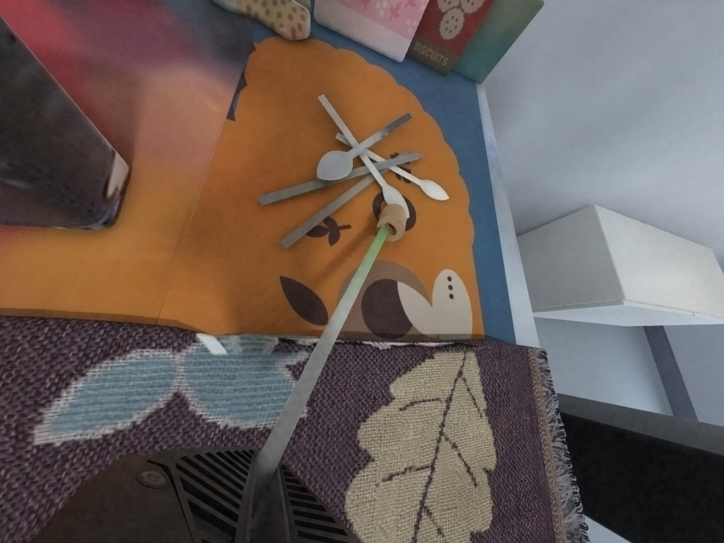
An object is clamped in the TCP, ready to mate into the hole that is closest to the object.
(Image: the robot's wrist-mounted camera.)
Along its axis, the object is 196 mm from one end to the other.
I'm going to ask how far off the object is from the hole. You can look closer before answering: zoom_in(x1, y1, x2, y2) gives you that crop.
zoom_in(320, 180, 420, 280)
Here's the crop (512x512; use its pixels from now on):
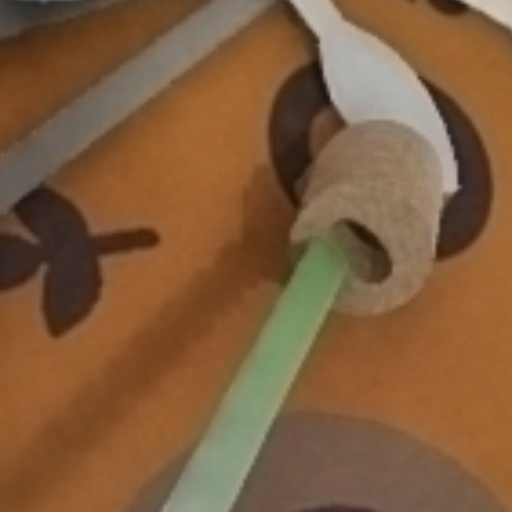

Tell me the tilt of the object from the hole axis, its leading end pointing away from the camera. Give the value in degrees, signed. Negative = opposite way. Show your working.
Leading end at [332, 250]
50 mm back along its center line: [246, 421]
If it were straight, that would be at [285, 402]
The difference has a component of 31.2 px away from the camera
At about 5.66 px/mm, that's 31.2 / 5.66 = 5.5 mm
Its back end leans asin(5.5 / 50) = 6° that way, so its leading end points towards the camera
Answer: -6

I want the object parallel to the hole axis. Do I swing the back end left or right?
Right
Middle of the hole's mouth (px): [360, 251]
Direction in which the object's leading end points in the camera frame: [0.33, -0.64, 0.70]
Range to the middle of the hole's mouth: 20.1 cm
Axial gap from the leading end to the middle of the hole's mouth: 1.4 mm
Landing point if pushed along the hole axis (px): [333, 247]
